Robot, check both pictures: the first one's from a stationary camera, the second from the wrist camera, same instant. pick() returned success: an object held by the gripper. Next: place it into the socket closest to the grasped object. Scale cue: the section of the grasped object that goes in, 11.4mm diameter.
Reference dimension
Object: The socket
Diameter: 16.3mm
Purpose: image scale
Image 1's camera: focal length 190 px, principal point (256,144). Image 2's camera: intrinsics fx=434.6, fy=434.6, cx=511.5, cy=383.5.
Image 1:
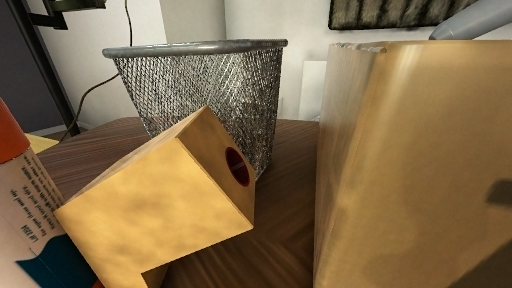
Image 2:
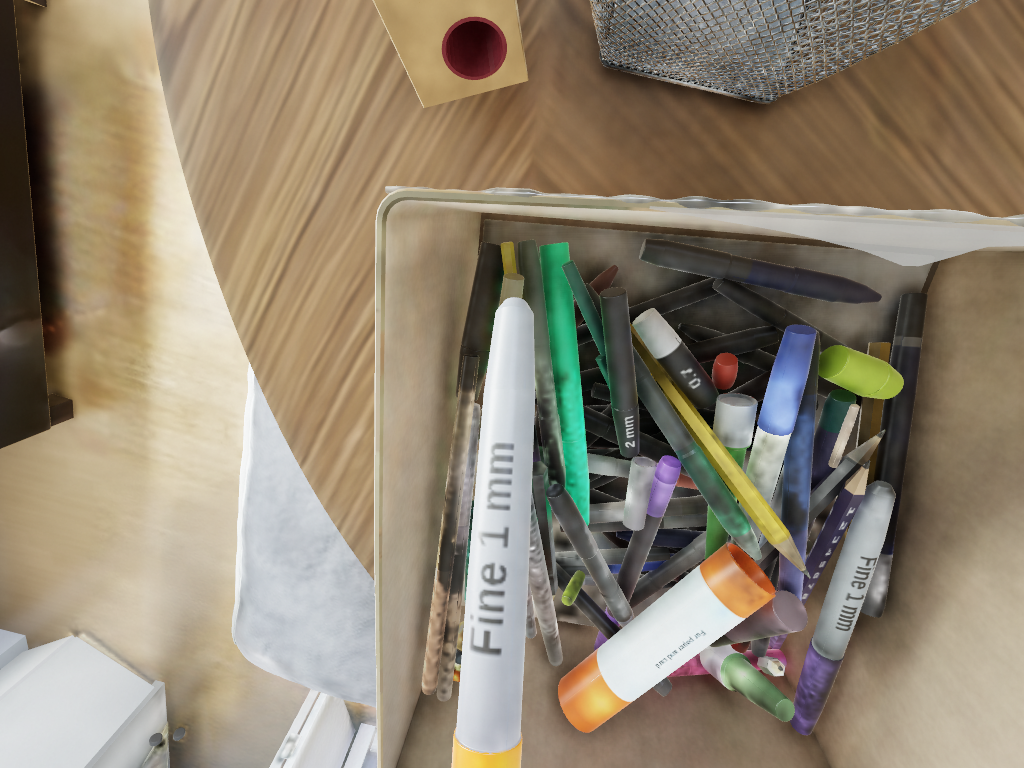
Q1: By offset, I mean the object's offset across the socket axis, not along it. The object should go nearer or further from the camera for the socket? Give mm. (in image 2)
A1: Further, 6.8 mm.
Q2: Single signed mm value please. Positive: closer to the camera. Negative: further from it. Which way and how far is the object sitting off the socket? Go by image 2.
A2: 6.8
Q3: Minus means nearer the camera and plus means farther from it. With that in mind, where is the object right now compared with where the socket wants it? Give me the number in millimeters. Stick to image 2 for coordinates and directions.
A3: -6.8 mm
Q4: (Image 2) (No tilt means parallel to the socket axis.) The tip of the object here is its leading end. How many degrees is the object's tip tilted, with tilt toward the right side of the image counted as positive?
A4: 10°
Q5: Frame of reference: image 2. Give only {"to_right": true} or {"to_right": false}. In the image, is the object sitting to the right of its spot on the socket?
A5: {"to_right": true}
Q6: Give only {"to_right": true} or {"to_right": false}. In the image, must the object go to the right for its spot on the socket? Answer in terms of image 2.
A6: {"to_right": false}
